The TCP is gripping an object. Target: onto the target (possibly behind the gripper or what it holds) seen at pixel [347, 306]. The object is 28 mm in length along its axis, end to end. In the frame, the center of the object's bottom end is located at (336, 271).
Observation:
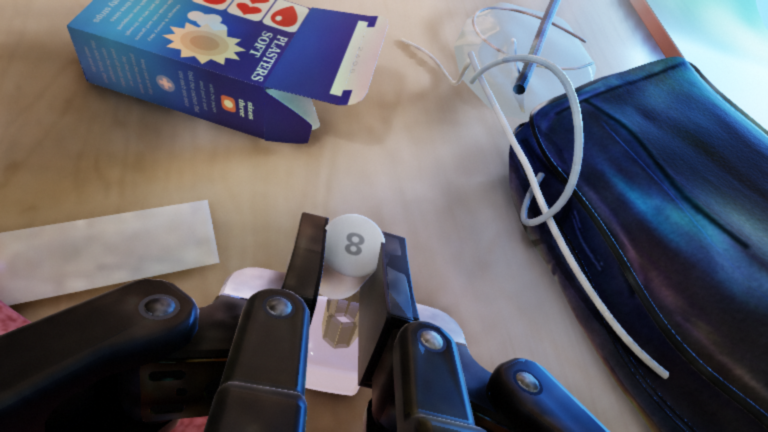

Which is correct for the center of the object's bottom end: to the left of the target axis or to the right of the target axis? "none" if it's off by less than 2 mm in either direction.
left

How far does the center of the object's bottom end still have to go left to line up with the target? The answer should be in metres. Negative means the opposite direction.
-0.0061

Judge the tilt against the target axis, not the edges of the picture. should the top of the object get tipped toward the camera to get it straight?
no

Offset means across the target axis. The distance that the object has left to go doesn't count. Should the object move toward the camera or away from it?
toward

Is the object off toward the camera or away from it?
away

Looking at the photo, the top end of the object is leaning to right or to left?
right

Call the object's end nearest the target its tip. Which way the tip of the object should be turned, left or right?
It should be turned to the right.
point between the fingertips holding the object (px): (345, 253)
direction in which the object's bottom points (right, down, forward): [-0.26, 0.36, 0.90]
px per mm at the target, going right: 3.2
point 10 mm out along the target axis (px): (351, 294)
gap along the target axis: 0.0061 m
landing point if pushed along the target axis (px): (334, 278)
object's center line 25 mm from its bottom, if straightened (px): (344, 231)
